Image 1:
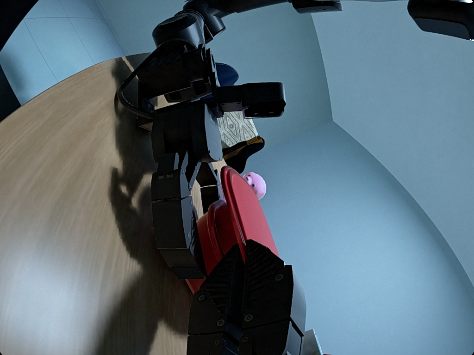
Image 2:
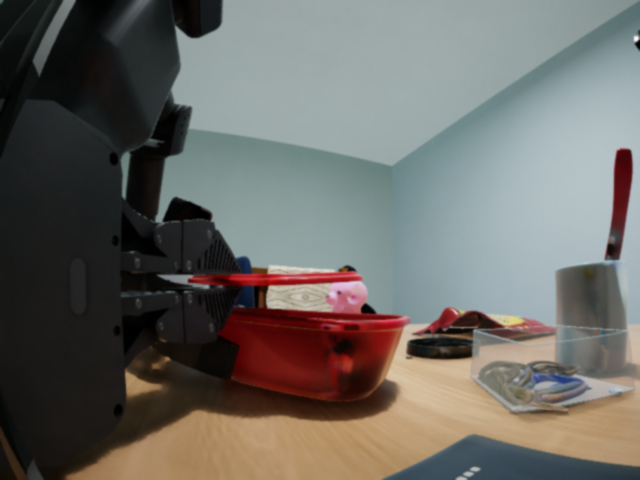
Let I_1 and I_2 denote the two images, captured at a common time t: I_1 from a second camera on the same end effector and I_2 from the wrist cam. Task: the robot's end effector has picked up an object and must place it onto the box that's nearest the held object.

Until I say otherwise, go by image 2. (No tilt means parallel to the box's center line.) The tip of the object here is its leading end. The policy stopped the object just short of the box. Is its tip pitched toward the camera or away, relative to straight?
Its tip is pitched away from the camera.

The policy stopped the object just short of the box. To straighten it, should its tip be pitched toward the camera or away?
Its tip should be pitched toward the camera.

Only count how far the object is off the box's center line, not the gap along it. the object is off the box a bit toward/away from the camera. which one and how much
away, 7 mm

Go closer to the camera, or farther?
Closer.

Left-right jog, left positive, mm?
-32 mm

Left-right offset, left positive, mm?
32 mm
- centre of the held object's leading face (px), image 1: [256, 237]
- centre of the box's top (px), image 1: [247, 265]
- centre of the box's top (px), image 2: [305, 313]
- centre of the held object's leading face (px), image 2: [267, 282]
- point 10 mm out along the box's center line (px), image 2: [306, 301]
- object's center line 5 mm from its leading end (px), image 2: [267, 276]
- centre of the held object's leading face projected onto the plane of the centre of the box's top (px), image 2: [266, 310]
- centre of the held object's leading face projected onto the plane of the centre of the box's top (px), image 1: [235, 244]

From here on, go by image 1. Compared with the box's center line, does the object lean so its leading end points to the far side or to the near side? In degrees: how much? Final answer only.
far side, 7 degrees

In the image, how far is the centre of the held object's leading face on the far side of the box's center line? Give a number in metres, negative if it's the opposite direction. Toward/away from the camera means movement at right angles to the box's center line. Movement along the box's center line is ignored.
-0.020

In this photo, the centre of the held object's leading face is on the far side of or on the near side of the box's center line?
near side
